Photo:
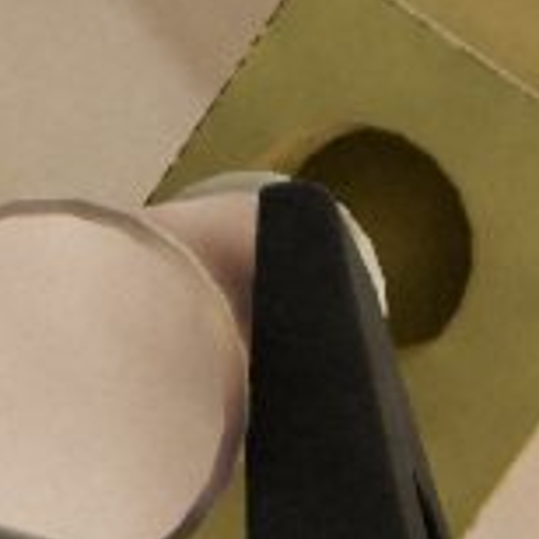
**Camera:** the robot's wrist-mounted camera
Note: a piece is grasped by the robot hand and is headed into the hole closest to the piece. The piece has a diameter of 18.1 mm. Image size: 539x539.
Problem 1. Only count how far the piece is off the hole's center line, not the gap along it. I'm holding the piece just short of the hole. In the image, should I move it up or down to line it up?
up
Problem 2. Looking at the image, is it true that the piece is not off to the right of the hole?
Yes
